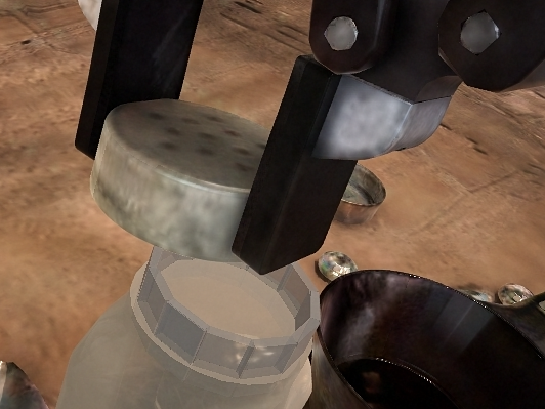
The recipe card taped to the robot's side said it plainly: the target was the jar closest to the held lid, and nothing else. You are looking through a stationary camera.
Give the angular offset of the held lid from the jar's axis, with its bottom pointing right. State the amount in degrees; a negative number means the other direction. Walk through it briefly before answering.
Bottom at (187, 208)
10 mm back along its center line: (201, 165)
If it were straight, that would be at (202, 168)
The difference has a component of 2.3 px left
At about 5.09 px/mm, that's 2.3 / 5.09 = 0.5 mm
Its upper end leans asin(0.5 / 10) = 3° that way, so its bottom points right
So: 3
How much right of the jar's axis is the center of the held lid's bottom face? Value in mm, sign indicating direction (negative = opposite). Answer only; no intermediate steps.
-14.3
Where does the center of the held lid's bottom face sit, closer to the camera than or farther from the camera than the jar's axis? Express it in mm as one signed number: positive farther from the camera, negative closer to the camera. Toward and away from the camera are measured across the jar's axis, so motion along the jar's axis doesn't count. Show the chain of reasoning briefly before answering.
Bottom at (187, 208), jar at (236, 279)
Gap along the axis ≈ 5.2 mm
Pushed straight on, it lands at (179, 228)
Its miss has a component of 25.9 px farther from the camera
Scale that way ≈ 2.91 px/mm
Offset = 25.9 / 2.91 = 8.9 mm
So: 8.9
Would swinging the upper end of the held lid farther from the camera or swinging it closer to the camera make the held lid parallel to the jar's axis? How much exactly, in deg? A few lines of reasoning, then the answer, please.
Bottom at (187, 208)
10 mm back along its center line: (201, 165)
If it were straight, that would be at (202, 168)
The difference has a component of 3.0 px farther from the camera
At about 2.54 px/mm, that's 3.0 / 2.54 = 1.2 mm
Its upper end leans asin(1.2 / 10) = 7° that way, so its bottom points closer to the camera
So: 7° closer
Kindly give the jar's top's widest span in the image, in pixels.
180
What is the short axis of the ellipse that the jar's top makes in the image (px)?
107
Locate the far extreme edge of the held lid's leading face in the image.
(206, 173)
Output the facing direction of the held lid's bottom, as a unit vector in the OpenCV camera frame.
[-0.26, 0.86, 0.44]
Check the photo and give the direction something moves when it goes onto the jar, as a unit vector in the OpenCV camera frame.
[-0.27, 0.79, 0.54]
